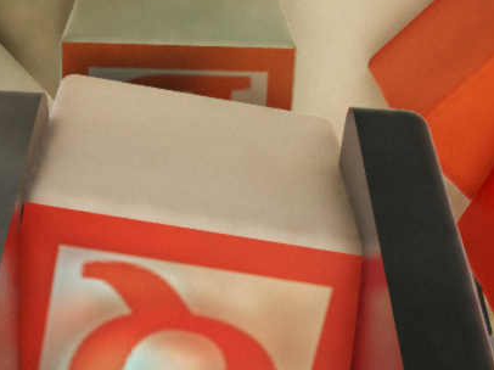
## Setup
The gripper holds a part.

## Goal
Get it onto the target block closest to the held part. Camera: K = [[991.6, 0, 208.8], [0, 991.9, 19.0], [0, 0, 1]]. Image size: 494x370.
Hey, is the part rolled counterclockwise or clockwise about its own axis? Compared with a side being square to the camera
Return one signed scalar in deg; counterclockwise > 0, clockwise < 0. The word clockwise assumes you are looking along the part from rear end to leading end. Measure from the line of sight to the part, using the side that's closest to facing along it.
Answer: -9.4

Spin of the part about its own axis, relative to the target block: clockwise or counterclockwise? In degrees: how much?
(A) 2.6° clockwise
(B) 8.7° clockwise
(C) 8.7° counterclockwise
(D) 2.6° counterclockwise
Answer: B

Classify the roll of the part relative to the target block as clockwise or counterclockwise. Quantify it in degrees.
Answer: clockwise, 8.7°

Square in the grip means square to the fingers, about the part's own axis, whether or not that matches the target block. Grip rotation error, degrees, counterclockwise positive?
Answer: -8.1°
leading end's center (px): x=175, y=215
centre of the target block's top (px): x=175, y=151
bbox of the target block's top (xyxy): [58, 37, 299, 257]
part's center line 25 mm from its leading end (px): x=172, y=351
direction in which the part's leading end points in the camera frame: [-0.02, -0.29, 0.96]
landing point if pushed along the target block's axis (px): x=176, y=154
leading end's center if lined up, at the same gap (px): x=174, y=213
